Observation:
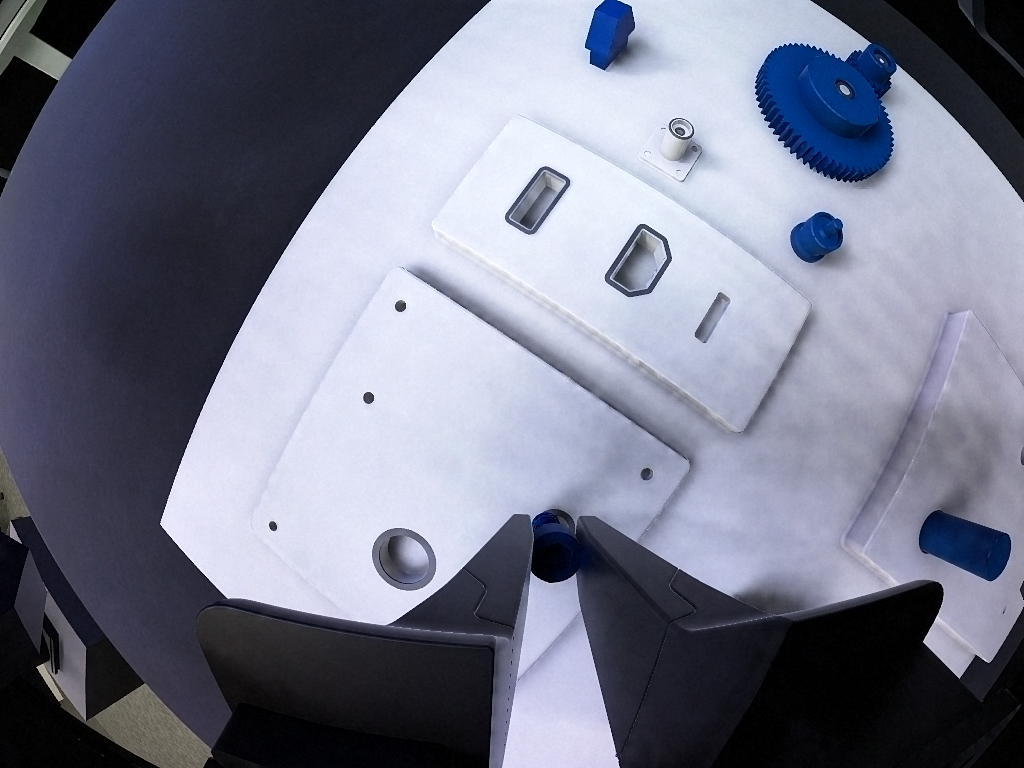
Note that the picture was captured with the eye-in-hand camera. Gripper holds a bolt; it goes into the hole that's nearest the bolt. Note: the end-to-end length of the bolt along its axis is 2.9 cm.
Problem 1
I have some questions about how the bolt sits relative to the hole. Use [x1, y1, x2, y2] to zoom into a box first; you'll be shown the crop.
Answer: [490, 460, 600, 570]
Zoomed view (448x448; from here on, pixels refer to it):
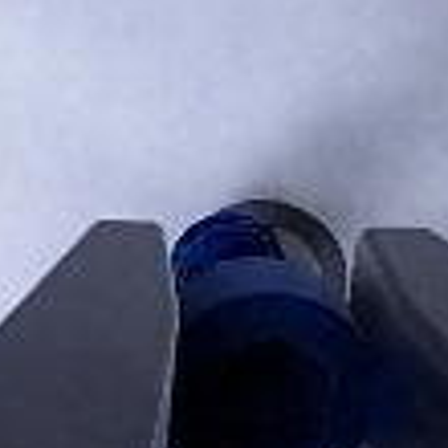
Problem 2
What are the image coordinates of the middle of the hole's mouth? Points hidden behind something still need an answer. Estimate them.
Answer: (260, 282)
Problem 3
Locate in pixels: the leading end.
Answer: (225, 266)
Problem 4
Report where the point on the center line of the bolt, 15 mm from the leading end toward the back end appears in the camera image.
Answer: (244, 328)
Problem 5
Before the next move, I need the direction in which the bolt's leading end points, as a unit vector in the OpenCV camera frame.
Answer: [-0.01, 0.05, 1.00]
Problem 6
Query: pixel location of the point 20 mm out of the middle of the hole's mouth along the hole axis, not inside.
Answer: (254, 378)
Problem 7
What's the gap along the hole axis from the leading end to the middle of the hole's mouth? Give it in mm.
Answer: 5.1 mm
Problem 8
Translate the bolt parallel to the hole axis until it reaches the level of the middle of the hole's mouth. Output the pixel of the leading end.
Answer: (227, 245)
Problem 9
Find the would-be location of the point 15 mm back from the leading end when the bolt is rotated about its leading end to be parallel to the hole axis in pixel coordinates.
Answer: (216, 336)
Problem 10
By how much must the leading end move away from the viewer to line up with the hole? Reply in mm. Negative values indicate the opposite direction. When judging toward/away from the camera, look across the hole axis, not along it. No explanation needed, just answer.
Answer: 2.6
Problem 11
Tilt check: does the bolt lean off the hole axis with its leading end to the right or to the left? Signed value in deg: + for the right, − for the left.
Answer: -7
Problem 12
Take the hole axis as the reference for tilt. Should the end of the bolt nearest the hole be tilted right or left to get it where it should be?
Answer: right
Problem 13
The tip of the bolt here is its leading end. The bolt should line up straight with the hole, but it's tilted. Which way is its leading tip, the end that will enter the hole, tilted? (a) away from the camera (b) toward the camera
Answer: a
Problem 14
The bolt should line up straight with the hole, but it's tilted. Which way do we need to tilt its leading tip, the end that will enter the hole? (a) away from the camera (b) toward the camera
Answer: b
